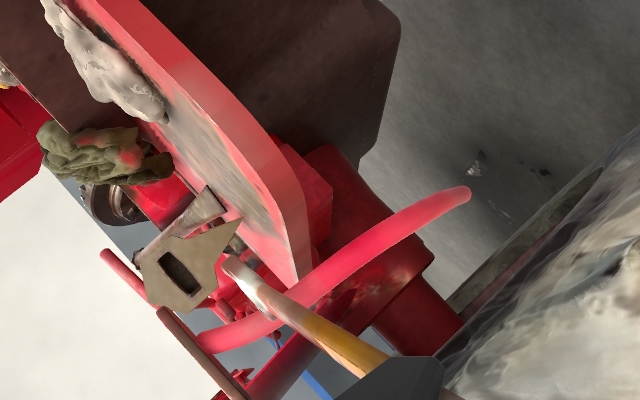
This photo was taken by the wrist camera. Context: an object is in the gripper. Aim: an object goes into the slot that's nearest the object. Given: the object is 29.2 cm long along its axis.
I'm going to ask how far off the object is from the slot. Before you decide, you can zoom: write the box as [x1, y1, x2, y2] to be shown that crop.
[130, 160, 350, 380]
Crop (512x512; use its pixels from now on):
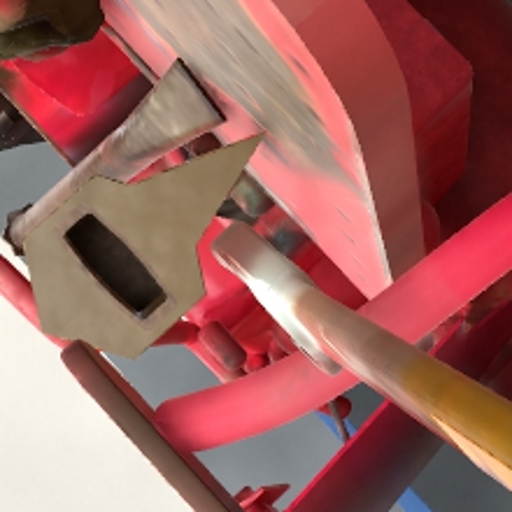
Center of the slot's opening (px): [115, 266]
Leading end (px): [270, 288]
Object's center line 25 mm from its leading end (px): [297, 306]
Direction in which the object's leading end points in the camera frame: [-0.32, 0.00, 0.95]
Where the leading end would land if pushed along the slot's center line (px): [197, 241]

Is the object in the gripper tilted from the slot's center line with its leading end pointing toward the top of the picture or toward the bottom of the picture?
Up

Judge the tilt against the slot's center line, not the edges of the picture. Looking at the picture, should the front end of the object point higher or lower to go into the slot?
lower

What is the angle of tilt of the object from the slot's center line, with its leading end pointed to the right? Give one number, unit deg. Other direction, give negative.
-5

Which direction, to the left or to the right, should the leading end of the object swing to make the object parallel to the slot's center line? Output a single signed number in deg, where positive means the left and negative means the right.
-5

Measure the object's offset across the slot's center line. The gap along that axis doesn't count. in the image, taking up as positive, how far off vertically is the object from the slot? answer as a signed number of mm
+8 mm
